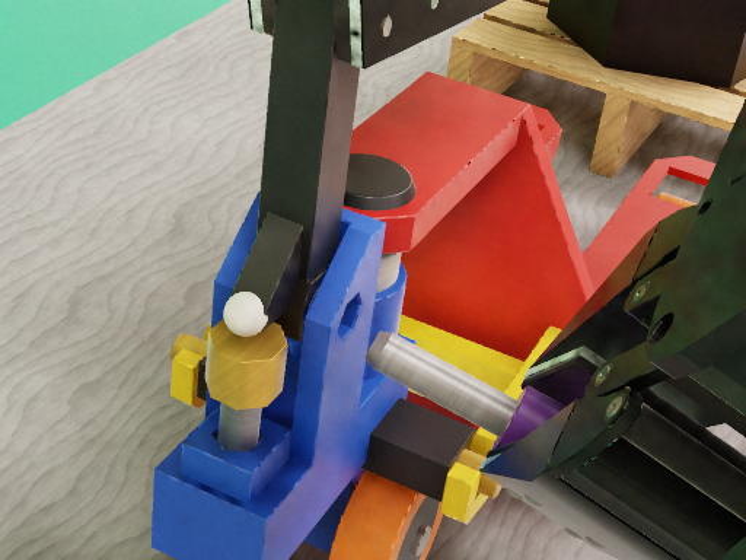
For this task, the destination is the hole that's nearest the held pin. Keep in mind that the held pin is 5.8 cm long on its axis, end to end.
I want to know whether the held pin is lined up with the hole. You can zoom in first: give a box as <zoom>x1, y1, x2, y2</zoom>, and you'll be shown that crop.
<zoom>260, 220, 490, 450</zoom>
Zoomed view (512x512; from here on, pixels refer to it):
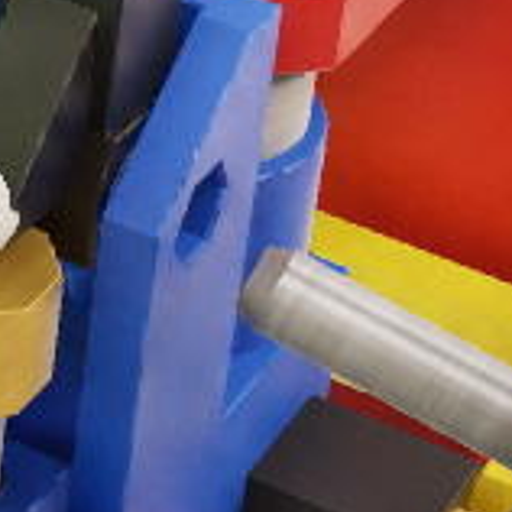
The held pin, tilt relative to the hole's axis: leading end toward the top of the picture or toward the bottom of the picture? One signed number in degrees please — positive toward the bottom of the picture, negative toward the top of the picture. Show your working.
Leading end at (250, 277)
20 mm back along its center line: (451, 386)
If it were straight, that would be at (456, 361)
The difference has a component of 25.1 px toward the bottom of the picture
At about 11.55 px/mm, that's 25.1 / 11.55 = 2.2 mm
Its rear end leans asin(2.2 / 20) = 6° that way, so its leading end points toward the top of the picture
So: -6
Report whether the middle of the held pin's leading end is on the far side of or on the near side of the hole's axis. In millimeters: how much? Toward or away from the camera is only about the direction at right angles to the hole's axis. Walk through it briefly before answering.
Leading end at (250, 277), hole at (201, 215)
Gap along the axis ≈ 6.0 mm
Pushed straight in, it lands at (190, 252)
Its miss has a component of 3.9 px to the far side
Scale that way ≈ 3.5 px/mm
Offset = 3.9 / 3.5 = 1.1 mm
So: 1.1 mm to the far side
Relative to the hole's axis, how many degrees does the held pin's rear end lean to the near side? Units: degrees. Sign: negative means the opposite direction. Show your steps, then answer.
If it were straight, the held pin would be seen about 73° from end-on
It's seen about 88° from end-on
Its rear end leans 88 - 73 = 15° to the far side, so its leading end points to the near side
So: -15
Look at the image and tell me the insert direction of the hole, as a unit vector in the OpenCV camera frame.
[-0.89, -0.35, 0.30]
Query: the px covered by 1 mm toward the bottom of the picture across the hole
11.3
